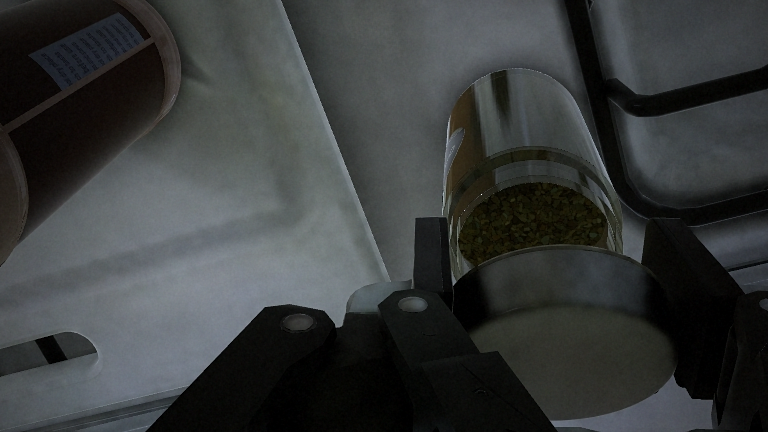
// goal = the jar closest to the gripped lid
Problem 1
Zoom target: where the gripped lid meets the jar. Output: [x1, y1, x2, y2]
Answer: [340, 62, 710, 432]
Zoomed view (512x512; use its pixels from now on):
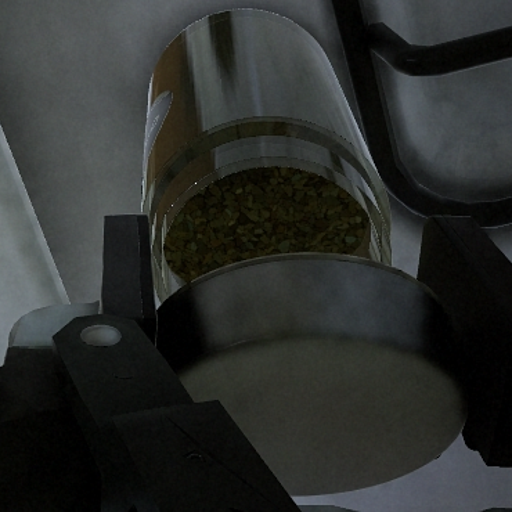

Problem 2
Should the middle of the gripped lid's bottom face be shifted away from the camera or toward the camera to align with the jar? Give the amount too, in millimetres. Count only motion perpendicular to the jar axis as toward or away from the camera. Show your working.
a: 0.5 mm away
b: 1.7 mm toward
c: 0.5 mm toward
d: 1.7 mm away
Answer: Leading end at (293, 346), jar at (269, 266)
Gap along the axis ≈ 22.6 mm
Pushed straight on, it lands at (281, 273)
Its miss has a component of 8.6 px away from the camera
Scale that way ≈ 5.15 px/mm
Offset = 8.6 / 5.15 = 1.7 mm
Final answer: b

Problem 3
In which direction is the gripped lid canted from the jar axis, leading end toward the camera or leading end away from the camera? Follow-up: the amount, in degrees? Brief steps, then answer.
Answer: Leading end at (293, 346)
10 mm back along its center line: (300, 404)
If it were straight, that would be at (300, 385)
The difference has a component of 22.0 px away from the camera
At about 5.76 px/mm, that's 22.0 / 5.76 = 3.8 mm
Its back end leans asin(3.8 / 10) = 22° that way, so its leading end points toward the camera
Final answer: toward, 22°

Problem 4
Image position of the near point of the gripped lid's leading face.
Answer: (275, 251)

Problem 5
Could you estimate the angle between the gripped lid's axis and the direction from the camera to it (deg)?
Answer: 56°

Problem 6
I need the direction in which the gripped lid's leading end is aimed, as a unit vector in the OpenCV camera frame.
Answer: [0.05, -0.75, 0.66]
